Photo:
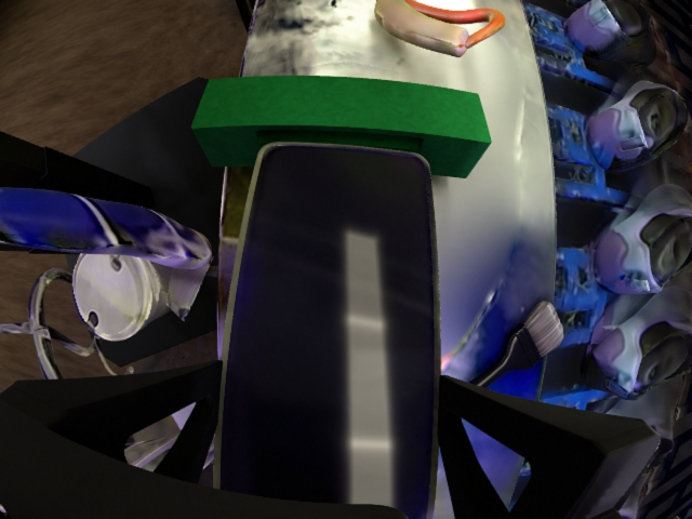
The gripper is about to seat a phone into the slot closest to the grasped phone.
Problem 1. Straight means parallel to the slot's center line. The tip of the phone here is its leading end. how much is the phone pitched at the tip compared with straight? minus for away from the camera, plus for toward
-4°
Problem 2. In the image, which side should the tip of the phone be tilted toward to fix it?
Left
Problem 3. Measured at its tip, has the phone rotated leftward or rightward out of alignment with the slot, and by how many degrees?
Rightward, 2°
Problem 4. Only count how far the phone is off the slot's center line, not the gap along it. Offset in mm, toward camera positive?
-2.2 mm
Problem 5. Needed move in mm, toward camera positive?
2.2 mm
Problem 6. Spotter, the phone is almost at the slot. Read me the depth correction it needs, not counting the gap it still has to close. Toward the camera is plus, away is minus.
+2.2 mm
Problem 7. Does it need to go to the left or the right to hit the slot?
left
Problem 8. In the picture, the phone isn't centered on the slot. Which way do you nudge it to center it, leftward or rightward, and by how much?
Leftward, 2.7 mm
